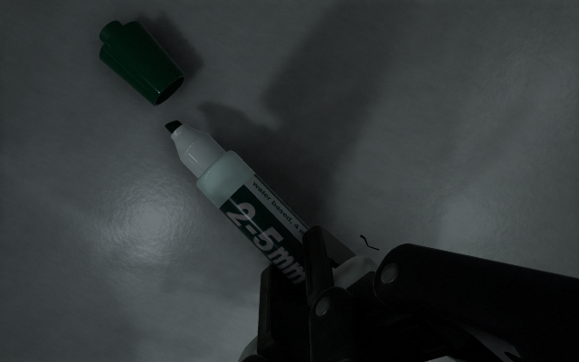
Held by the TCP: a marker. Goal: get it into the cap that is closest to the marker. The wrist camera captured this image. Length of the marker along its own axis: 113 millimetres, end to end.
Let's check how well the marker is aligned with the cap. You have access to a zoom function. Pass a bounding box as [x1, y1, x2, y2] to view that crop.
[110, 60, 270, 220]
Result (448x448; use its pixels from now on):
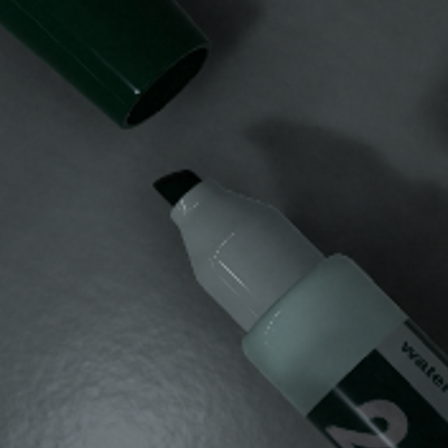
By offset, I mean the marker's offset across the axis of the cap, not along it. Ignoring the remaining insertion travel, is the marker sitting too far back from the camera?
No.
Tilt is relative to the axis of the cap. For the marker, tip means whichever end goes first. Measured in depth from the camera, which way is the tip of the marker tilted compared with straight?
Away from the camera
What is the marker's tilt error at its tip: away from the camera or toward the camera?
The tip is off by 5° away from the camera.
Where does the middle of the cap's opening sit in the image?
(167,86)
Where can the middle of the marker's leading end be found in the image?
(160,174)
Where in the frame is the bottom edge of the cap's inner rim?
(128,124)
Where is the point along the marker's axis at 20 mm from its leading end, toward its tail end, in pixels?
(276,292)
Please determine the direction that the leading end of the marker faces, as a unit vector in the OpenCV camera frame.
[-0.70, -0.72, -0.04]
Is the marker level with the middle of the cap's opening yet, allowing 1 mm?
No
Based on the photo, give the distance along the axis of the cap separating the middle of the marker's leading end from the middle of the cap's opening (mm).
7.6
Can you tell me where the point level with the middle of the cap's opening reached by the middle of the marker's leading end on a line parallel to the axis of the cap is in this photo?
(114,128)
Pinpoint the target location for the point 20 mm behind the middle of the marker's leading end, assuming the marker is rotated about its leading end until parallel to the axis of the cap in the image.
(280,291)
